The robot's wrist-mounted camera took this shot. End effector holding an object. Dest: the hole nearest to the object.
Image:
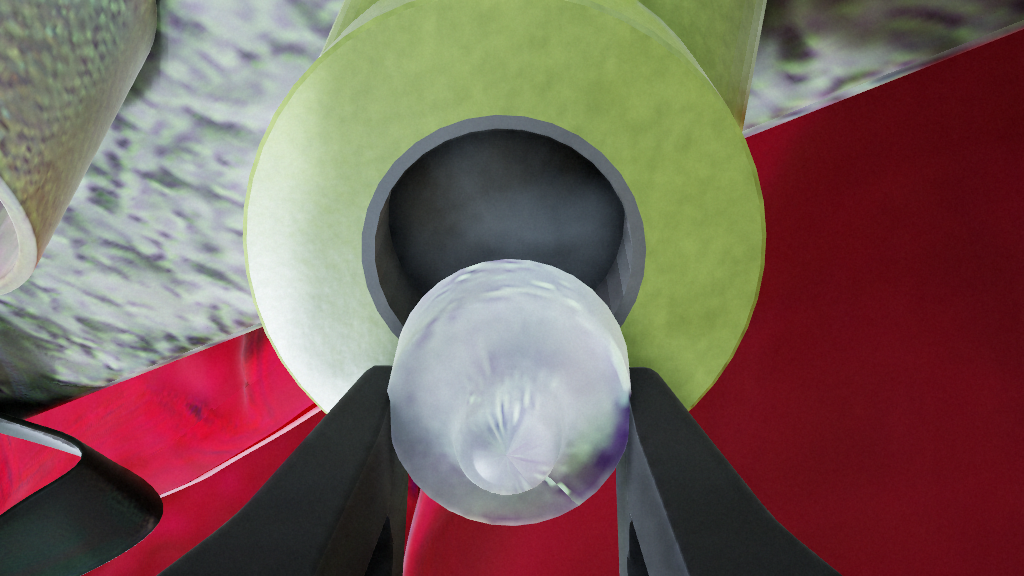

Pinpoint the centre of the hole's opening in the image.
(503, 255)
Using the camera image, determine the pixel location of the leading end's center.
(512, 367)
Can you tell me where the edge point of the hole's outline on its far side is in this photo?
(496, 372)
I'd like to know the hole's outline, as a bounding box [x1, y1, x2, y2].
[374, 128, 632, 372]
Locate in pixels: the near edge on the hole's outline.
(510, 128)
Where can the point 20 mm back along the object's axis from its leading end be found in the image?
(506, 450)
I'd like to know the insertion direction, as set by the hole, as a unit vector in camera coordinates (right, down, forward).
[0.02, -0.36, 0.93]
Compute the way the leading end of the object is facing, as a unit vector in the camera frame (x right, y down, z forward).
[0.02, -0.28, 0.96]
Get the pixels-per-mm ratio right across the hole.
9.4
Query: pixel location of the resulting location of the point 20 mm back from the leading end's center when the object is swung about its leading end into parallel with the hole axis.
(507, 468)
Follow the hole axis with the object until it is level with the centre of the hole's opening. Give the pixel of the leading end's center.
(514, 319)
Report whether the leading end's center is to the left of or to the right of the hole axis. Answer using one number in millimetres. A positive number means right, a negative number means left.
+1.6
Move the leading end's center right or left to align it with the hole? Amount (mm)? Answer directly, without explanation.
Left, 1.6 mm
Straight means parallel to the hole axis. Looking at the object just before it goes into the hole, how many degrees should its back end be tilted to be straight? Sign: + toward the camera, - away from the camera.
-5°
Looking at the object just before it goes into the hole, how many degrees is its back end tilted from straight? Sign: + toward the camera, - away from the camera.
+5°
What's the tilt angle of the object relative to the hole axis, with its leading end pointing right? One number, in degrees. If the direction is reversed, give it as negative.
0
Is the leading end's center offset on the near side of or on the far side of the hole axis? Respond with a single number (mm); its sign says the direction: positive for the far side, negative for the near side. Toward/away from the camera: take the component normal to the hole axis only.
+7.3
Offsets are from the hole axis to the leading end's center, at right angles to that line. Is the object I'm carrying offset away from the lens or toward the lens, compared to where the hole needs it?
It's offset away from the lens.
